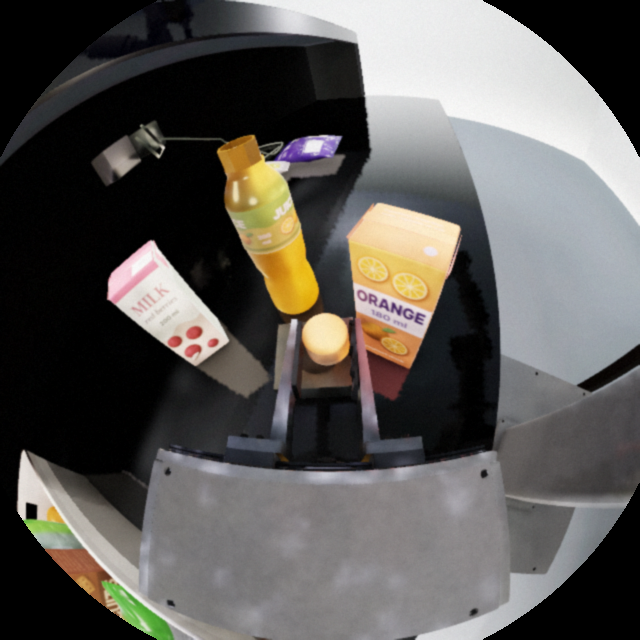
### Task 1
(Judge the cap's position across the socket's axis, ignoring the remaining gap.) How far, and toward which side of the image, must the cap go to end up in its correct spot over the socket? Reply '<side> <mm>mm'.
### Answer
left 9.5mm

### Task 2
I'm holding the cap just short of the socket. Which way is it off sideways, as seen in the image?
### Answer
Right.
